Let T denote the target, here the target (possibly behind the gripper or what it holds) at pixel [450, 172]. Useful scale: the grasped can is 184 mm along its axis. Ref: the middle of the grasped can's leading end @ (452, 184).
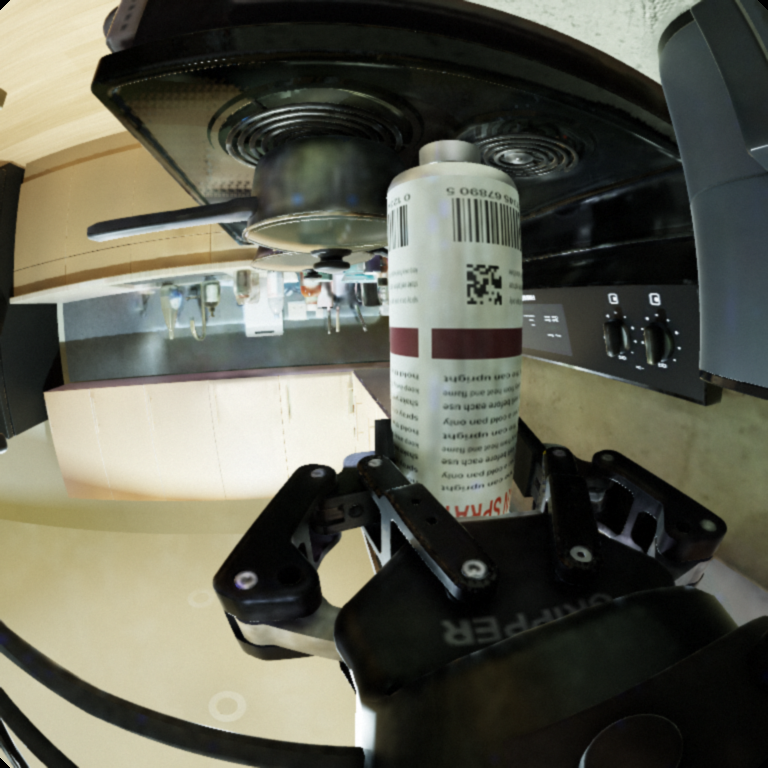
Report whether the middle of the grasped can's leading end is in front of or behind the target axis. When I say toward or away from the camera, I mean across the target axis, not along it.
In front
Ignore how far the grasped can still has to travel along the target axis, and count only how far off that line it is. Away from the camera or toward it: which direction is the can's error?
Toward the camera.
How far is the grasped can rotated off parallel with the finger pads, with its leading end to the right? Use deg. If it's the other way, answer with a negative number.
0
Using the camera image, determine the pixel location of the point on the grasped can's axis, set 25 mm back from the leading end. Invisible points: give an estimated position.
(454, 242)
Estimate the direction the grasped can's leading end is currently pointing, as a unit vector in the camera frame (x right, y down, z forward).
[-0.02, -0.98, -0.19]
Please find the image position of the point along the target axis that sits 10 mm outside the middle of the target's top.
(451, 193)
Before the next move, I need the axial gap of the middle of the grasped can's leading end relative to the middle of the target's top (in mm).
7 mm
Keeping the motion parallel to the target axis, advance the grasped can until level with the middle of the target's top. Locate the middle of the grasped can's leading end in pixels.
(451, 168)
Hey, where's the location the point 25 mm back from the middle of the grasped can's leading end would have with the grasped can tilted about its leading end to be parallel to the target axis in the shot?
(454, 242)
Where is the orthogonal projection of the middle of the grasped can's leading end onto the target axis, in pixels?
(451, 187)
